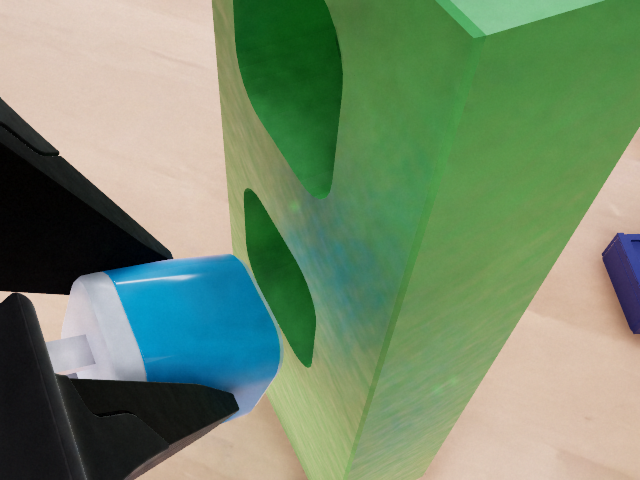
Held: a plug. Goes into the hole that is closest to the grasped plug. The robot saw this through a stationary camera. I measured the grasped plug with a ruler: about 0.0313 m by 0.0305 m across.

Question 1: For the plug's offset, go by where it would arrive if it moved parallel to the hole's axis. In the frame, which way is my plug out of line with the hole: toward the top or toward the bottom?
bottom
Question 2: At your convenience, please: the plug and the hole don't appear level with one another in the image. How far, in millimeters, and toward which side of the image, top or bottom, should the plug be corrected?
Toward the top, 8.0 mm
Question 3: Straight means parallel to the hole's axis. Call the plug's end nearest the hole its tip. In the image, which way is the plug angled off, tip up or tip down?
Tip down
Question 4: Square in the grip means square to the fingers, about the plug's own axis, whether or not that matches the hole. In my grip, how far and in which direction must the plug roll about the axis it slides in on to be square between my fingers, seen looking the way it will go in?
1.7° clockwise
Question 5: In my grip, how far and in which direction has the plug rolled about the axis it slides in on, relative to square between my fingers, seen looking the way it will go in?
1.7° counterclockwise
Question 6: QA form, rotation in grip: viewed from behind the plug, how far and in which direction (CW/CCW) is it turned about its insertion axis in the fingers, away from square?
1.7° CCW
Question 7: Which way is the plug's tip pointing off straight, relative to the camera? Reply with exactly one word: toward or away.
away
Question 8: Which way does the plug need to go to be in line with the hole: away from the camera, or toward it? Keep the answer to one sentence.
It needs to go toward the camera.
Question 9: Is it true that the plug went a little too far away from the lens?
Yes
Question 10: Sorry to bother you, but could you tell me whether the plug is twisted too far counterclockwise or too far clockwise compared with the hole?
Clockwise
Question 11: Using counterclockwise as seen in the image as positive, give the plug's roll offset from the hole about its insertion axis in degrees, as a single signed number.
-2.3
